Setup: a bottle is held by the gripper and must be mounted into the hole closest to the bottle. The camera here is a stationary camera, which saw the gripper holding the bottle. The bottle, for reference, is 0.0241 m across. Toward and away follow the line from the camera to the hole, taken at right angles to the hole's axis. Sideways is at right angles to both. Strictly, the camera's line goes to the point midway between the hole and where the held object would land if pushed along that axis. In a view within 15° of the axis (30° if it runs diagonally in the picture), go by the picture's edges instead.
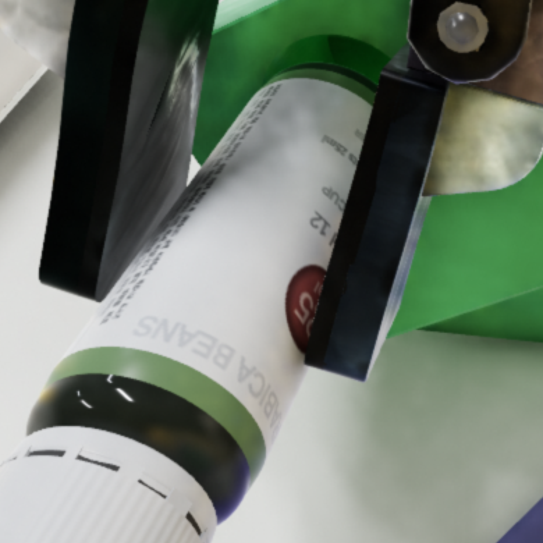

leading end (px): (337, 120)
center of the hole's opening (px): (341, 112)
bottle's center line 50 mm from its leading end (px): (186, 375)
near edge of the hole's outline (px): (386, 54)
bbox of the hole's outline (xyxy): [261, 34, 422, 185]
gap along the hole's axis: 2 mm
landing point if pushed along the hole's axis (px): (340, 116)
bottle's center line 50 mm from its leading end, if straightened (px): (180, 322)
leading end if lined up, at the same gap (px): (337, 117)
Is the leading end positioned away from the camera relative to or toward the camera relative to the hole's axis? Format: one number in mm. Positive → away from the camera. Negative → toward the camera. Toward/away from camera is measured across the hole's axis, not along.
1
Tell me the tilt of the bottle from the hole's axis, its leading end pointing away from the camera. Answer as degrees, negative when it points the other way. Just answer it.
-7.9
